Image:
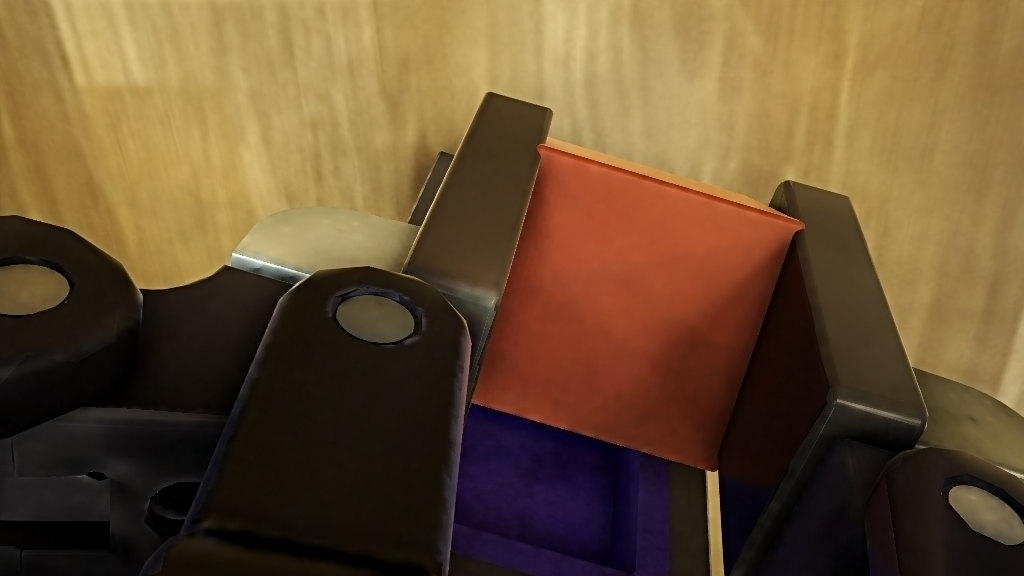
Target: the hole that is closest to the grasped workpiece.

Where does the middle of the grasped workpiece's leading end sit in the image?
(584,397)
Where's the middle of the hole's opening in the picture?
(513,433)
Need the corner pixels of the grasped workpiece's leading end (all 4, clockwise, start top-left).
(478,335), (679,393), (718,475), (461,401)
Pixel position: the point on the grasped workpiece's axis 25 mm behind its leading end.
(655,174)
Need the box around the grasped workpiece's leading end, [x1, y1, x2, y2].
[461, 335, 718, 475]
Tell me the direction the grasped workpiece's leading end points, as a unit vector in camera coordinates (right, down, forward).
[-0.28, 0.94, 0.20]
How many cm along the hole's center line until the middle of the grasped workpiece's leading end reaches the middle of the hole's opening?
0.9 cm
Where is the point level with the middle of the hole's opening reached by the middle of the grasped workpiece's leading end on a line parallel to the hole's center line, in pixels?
(561,453)
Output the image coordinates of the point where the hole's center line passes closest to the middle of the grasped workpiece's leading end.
(534,376)
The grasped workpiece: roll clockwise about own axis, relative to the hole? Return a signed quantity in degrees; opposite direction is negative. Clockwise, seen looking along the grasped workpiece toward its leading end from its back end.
0.0
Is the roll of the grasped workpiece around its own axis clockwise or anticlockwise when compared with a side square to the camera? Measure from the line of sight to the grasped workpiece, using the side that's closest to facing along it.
Anticlockwise
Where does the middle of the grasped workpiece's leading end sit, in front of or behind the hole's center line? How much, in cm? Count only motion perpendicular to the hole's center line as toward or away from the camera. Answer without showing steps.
0.0 cm
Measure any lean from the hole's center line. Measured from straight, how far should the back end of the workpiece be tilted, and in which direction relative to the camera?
22.9°, toward the camera
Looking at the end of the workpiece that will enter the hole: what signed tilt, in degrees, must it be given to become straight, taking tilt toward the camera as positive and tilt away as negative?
-22.9°
